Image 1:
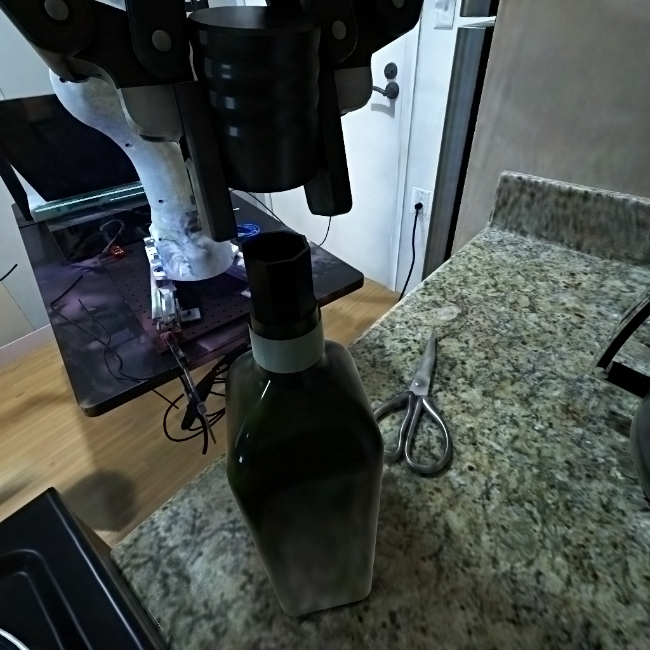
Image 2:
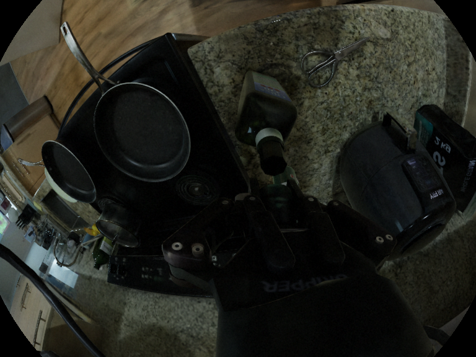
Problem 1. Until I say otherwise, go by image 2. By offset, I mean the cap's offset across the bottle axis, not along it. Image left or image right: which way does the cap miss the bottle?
Image left
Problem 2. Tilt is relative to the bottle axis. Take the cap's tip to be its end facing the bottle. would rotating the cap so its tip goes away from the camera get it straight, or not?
yes
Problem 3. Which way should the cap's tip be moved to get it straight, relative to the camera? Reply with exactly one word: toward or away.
away
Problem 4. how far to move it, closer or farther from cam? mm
closer, 7 mm
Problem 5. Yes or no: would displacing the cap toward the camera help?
Yes
